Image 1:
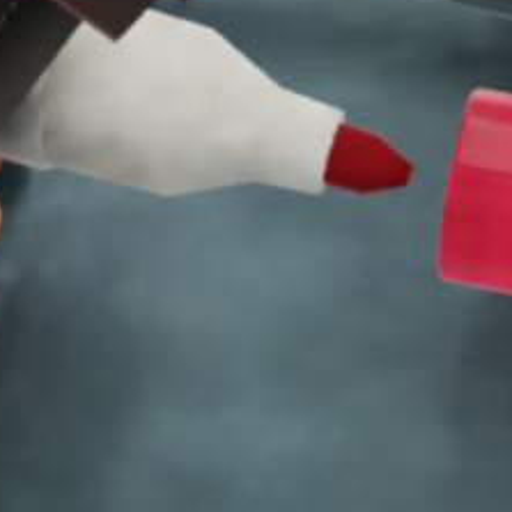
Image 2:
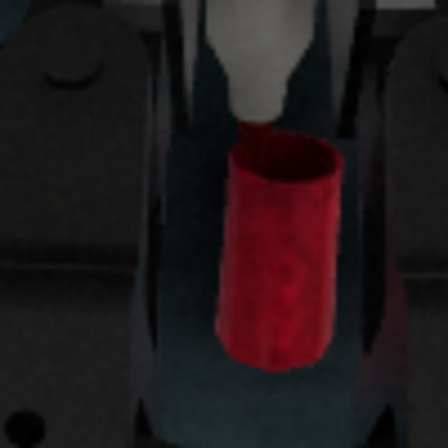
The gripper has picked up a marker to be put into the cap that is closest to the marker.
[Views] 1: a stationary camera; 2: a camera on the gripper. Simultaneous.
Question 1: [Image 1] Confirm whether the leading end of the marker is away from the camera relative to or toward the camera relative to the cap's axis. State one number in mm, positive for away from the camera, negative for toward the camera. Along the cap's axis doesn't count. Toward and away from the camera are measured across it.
-5.2

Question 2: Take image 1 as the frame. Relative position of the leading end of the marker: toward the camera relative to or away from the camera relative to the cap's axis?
Toward

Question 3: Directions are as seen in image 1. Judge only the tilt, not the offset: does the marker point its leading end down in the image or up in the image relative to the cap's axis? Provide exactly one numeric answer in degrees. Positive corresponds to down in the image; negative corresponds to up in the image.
5.3

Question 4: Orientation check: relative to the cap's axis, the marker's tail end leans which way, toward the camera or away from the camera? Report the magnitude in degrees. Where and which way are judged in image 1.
Toward, 4.6°
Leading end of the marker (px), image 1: (410, 175)
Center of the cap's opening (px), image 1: (457, 183)
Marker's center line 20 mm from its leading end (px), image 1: (150, 101)
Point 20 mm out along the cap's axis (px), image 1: (205, 136)
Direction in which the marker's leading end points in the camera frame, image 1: [0.96, 0.28, -0.04]
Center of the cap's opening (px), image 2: (286, 156)
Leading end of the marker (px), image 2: (254, 146)
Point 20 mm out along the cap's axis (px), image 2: (294, 17)
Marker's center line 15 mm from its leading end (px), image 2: (258, 46)
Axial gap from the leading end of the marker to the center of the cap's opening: 3.0 mm
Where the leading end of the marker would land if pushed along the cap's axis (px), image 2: (253, 167)
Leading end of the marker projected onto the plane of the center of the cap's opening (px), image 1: (450, 183)

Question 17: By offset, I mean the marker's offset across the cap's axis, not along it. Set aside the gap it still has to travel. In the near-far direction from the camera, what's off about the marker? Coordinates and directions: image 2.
It's too near the camera.

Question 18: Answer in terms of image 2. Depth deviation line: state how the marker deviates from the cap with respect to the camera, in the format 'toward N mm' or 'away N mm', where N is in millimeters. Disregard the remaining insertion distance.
toward 3.2 mm
